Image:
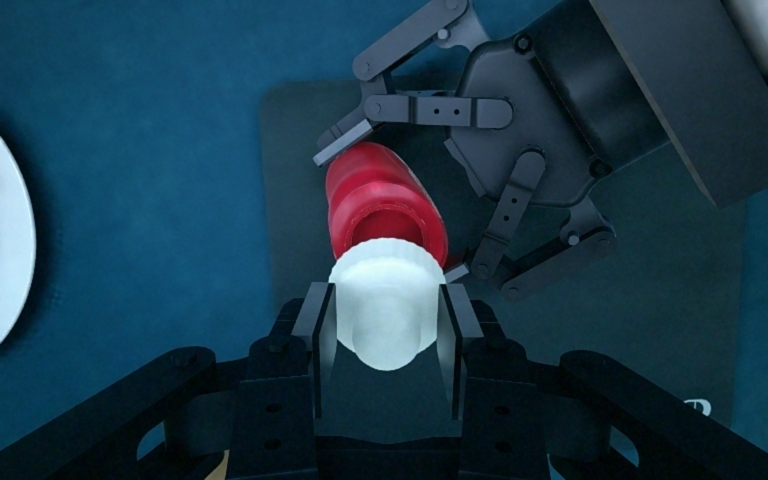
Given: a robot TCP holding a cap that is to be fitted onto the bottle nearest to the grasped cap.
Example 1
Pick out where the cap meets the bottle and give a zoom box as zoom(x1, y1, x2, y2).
zoom(190, 160, 440, 410)
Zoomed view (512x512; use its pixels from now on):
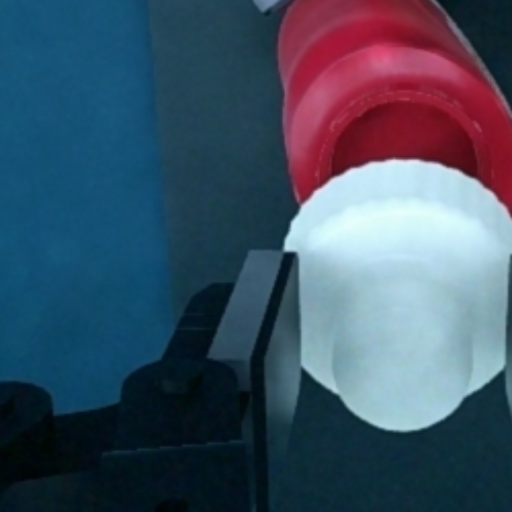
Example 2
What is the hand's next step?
Tilt the cap's tail end 17.0 degrees toward the top of the picture, pivoting on its leading end. Shift the cap 12.3 mm toward the top of the picture. Then guide it straight on.
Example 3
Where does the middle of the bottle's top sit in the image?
(404, 177)
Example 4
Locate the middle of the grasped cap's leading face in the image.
(403, 266)
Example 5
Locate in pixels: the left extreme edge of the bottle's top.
(315, 177)
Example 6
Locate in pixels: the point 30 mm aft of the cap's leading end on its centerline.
(402, 383)
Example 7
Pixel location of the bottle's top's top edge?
(404, 88)
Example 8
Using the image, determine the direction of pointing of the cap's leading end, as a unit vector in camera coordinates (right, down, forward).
[0.01, -0.44, 0.90]
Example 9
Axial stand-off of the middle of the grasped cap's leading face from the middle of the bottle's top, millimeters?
Hard to tell when looking along the axis: roughly 9 to 29 mm. A side view would help.
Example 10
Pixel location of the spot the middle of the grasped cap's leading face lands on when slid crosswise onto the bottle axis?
(404, 190)
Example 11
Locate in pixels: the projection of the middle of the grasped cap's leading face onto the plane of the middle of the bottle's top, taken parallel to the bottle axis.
(403, 248)
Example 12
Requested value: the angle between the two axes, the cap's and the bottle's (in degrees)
17.0 degrees
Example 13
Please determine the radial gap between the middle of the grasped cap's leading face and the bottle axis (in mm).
12.3 mm
